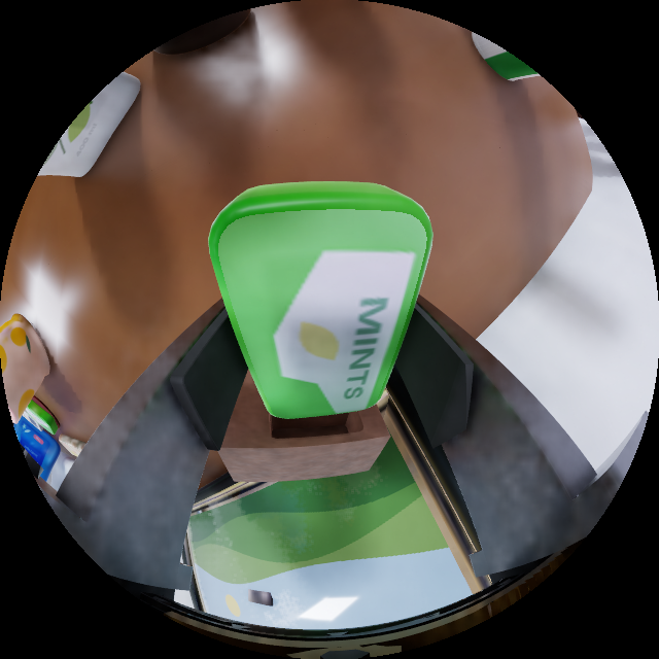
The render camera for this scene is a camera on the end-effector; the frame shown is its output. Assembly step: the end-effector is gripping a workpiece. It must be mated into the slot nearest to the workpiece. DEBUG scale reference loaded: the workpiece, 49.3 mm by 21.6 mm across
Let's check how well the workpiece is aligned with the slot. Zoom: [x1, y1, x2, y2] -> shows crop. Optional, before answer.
[130, 60, 510, 440]
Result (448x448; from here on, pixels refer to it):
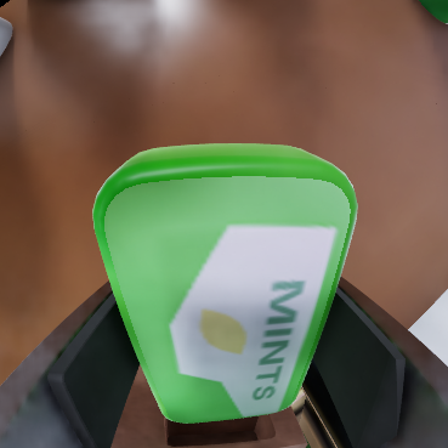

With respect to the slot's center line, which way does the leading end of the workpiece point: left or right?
right

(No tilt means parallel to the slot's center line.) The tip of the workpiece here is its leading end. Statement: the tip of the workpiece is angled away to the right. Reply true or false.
true

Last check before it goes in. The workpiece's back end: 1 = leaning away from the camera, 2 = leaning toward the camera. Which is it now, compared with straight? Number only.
2

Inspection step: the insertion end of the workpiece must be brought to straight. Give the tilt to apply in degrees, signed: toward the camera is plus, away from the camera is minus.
14°

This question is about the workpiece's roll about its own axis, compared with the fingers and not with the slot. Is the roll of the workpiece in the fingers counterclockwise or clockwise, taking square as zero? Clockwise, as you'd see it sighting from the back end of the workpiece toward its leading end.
counterclockwise

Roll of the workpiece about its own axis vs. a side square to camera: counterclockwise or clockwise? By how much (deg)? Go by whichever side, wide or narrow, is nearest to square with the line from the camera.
7° counterclockwise

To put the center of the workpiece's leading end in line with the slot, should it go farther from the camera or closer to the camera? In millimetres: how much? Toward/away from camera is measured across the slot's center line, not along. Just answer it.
4.6 mm farther

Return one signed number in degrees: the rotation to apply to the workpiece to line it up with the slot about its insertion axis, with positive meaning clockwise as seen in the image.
-2

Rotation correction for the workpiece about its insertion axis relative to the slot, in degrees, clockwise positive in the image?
-2

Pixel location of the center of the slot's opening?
(219, 422)

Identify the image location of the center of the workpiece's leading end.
(227, 398)

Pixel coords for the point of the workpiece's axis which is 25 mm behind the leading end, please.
(226, 361)

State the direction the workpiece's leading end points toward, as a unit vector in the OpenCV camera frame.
[-0.02, 0.72, 0.70]

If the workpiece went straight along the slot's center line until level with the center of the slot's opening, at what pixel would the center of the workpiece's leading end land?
(221, 431)

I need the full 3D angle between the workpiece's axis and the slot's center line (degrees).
15

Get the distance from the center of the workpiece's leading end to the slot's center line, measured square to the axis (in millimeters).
4.8
